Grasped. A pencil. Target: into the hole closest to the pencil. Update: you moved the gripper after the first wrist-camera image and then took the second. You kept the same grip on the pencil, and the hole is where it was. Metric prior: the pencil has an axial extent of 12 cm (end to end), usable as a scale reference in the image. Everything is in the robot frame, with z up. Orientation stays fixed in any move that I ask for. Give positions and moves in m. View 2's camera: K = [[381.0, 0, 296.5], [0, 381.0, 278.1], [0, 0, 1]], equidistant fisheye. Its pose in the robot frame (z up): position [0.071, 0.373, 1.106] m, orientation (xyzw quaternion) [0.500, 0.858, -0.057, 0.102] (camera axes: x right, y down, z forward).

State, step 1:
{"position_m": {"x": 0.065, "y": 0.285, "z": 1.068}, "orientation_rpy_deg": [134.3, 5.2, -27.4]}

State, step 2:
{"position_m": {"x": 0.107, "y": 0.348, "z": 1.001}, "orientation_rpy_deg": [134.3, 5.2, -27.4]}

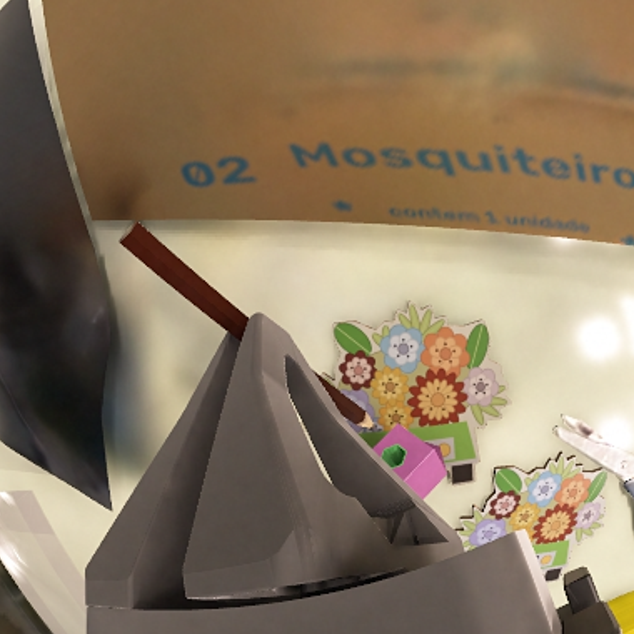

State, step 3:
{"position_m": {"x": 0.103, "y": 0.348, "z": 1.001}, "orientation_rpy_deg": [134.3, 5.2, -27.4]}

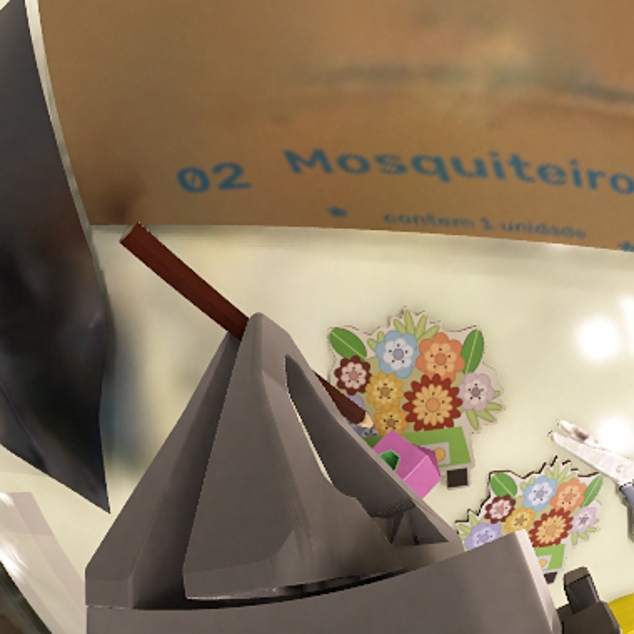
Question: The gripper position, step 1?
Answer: {"x": 0.065, "y": 0.285, "z": 1.068}
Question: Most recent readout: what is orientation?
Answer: [134.3, 5.2, -27.4]
